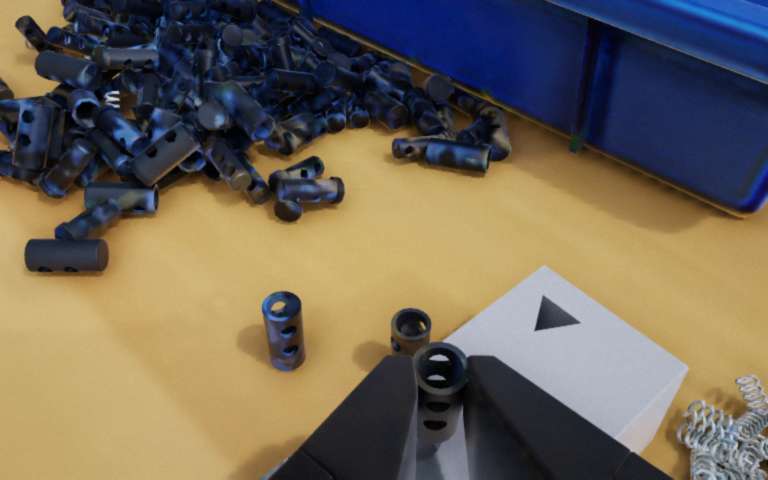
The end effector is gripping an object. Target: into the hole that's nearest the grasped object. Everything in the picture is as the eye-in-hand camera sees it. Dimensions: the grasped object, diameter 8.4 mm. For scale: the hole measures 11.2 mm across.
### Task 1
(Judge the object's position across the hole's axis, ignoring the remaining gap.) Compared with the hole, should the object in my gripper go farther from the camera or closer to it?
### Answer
It should go farther from the camera.
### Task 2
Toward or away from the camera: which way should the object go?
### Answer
Away from the camera
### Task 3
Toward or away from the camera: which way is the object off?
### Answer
Toward the camera
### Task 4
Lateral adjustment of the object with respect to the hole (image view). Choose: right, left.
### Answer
Left
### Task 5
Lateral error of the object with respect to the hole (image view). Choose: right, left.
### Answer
Right
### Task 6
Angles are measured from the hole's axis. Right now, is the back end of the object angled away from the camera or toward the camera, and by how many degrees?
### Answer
Toward the camera, 7 degrees
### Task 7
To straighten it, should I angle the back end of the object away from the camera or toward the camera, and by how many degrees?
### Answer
Away from the camera, 7 degrees
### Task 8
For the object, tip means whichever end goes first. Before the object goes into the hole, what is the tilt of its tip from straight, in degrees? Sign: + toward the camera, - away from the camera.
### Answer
-7°
